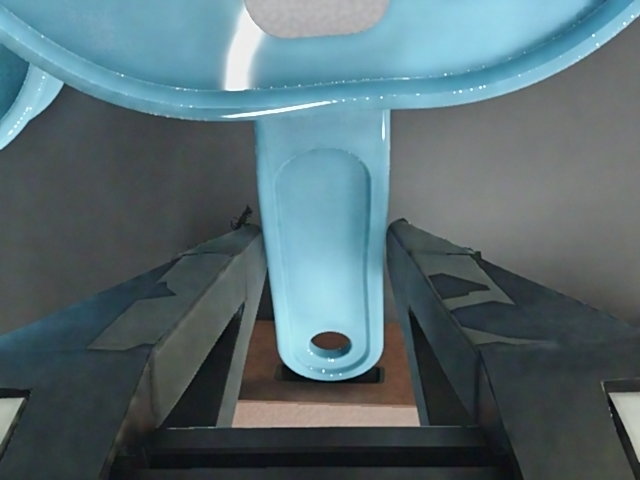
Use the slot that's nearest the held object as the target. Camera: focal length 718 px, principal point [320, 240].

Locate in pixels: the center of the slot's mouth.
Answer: [329, 374]
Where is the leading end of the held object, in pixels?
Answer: [330, 371]
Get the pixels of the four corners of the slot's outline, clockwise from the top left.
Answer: [281, 364], [380, 366], [380, 384], [277, 381]
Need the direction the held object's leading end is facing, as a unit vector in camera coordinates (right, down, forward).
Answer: [0.02, 0.72, 0.70]
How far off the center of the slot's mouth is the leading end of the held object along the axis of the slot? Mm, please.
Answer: 3.5 mm
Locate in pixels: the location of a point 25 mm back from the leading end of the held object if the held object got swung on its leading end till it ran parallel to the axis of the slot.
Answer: [327, 289]
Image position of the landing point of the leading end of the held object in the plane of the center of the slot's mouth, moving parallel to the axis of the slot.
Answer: [330, 382]
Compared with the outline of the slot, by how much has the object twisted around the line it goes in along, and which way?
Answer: Anticlockwise, 4°.
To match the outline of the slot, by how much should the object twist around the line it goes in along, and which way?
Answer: Clockwise, 4°.
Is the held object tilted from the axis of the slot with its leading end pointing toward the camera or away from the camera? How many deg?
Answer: 20 degrees away
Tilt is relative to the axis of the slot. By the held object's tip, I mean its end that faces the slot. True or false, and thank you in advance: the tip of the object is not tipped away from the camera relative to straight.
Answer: False
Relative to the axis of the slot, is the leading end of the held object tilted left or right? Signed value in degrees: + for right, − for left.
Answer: 0
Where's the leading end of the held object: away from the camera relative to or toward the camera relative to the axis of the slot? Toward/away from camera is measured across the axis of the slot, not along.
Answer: toward
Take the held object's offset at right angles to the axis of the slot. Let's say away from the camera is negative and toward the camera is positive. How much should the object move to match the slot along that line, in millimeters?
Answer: -4.0 mm
